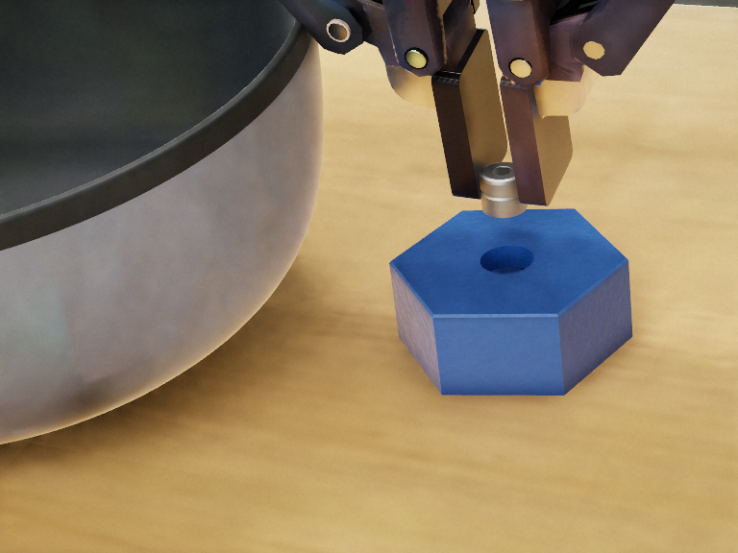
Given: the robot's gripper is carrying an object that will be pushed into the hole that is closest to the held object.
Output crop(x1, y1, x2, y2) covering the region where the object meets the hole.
crop(400, 160, 590, 350)
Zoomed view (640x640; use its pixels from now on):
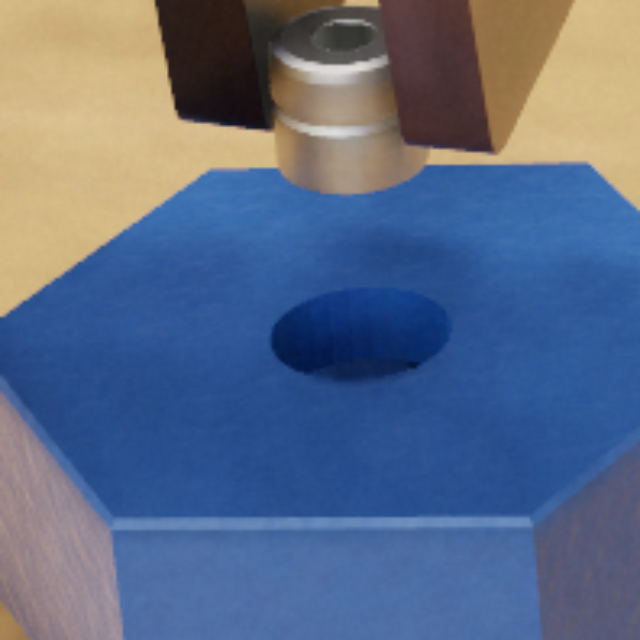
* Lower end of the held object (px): [353, 160]
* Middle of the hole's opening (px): [360, 333]
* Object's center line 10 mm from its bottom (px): [344, 36]
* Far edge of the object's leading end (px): [350, 124]
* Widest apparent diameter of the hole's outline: 182 px
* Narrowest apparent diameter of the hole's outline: 91 px
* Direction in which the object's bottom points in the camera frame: [0.10, 0.86, 0.50]
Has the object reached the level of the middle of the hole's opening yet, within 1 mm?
No
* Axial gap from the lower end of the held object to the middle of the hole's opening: 12.5 mm
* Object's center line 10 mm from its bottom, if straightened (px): [342, 37]
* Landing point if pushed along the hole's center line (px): [367, 309]
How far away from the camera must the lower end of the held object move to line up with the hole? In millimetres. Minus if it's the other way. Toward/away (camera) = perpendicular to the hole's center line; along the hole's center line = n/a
-3.3
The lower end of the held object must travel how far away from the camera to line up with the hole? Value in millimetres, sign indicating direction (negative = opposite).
-3.3
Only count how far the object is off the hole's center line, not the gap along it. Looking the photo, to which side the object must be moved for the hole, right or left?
Left
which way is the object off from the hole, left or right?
right
